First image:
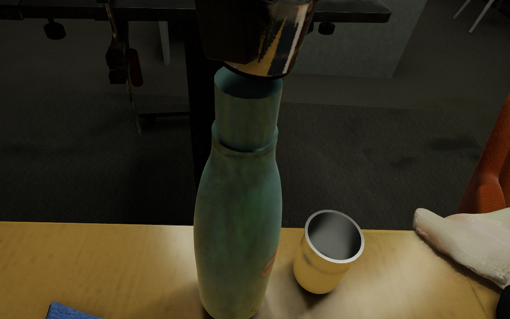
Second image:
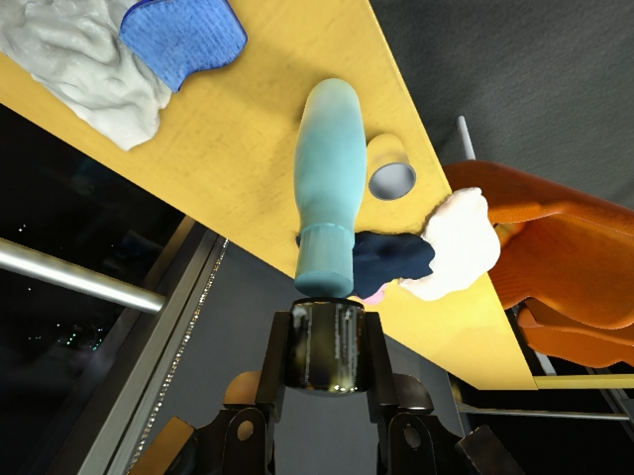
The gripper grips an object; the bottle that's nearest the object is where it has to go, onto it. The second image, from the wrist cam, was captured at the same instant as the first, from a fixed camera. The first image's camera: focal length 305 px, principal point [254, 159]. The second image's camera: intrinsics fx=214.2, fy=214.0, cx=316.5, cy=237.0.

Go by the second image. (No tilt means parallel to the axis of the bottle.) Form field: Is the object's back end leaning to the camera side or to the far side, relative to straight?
The back end leans 9° to the far side.

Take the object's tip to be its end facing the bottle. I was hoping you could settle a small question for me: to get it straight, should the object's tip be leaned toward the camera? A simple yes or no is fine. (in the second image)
No

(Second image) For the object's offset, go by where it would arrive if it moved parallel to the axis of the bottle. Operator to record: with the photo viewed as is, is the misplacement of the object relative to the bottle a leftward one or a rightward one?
Rightward

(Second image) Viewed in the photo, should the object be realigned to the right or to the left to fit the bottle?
Left

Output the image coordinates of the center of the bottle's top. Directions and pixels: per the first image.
[248, 78]

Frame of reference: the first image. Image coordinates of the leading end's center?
[253, 55]

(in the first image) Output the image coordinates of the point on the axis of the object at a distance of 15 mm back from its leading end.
[261, 22]

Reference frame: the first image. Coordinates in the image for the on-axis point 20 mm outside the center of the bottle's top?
[251, 36]

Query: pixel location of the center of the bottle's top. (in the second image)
[323, 287]

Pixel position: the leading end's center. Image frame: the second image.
[327, 306]

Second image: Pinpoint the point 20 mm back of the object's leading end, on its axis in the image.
[326, 350]

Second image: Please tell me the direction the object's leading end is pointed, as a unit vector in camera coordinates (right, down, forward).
[0.06, -0.85, 0.52]

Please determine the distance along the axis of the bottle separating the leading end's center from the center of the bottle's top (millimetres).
10.6

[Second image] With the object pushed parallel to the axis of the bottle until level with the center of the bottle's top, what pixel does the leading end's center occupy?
[328, 287]

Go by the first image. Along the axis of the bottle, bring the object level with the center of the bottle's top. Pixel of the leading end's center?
[251, 76]

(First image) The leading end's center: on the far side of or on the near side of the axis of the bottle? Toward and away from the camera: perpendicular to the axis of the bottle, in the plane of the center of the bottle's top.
Far side

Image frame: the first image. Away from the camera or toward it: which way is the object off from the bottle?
away

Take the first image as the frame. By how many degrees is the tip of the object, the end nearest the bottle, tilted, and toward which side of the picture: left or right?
7° to the left

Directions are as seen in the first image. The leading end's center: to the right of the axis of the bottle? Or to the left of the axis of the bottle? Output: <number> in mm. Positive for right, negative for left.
1.4
